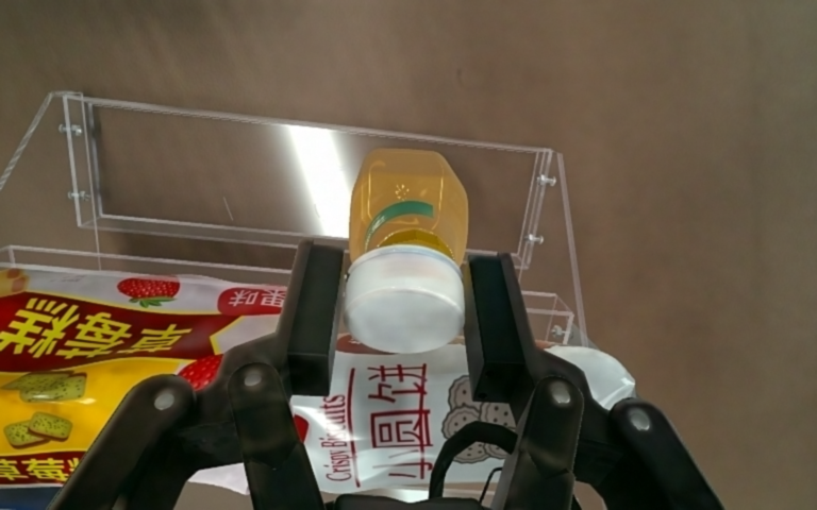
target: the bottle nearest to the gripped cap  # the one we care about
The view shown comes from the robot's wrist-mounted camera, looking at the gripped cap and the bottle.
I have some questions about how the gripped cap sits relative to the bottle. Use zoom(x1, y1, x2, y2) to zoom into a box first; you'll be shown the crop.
zoom(300, 130, 510, 340)
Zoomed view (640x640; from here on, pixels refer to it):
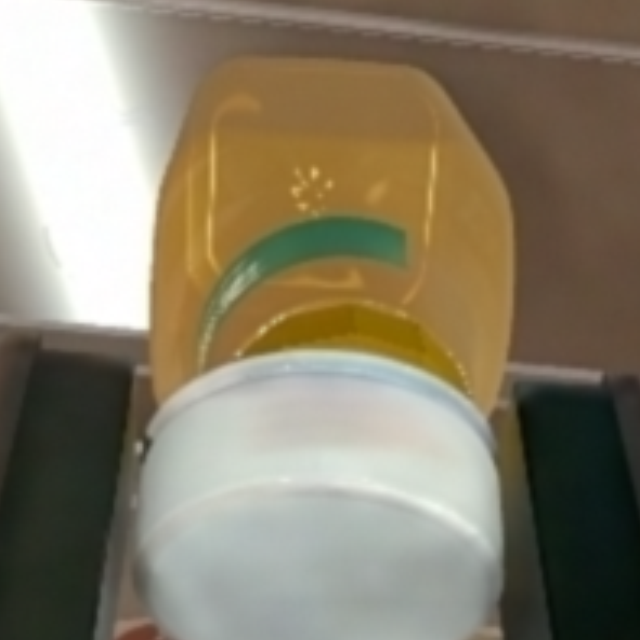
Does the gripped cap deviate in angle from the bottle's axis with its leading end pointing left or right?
right
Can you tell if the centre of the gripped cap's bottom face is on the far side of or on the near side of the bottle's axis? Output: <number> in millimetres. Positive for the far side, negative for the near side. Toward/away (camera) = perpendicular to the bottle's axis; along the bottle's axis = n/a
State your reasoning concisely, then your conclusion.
Leading end at (319, 464), bottle at (346, 464)
Gap along the axis ≈ 12.3 mm
Pushed straight on, it lands at (317, 424)
Its miss has a component of 43.1 px to the near side
Scale that way ≈ 7.75 px/mm
Offset = 43.1 / 7.75 = 5.6 mm
Answer: -5.6
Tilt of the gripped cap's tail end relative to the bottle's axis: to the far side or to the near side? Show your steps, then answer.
If it were straight, the gripped cap would be seen about 23° from end-on
It's seen about 53° from end-on
Its tail end leans 53 - 23 = 30° to the far side, so its leading end points to the near side
Answer: far side
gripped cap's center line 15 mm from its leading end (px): (317, 579)
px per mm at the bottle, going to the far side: 7.7
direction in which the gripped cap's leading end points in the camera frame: [0.01, -0.76, 0.65]
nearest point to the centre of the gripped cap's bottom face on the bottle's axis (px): (351, 507)
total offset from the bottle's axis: 6.4 mm
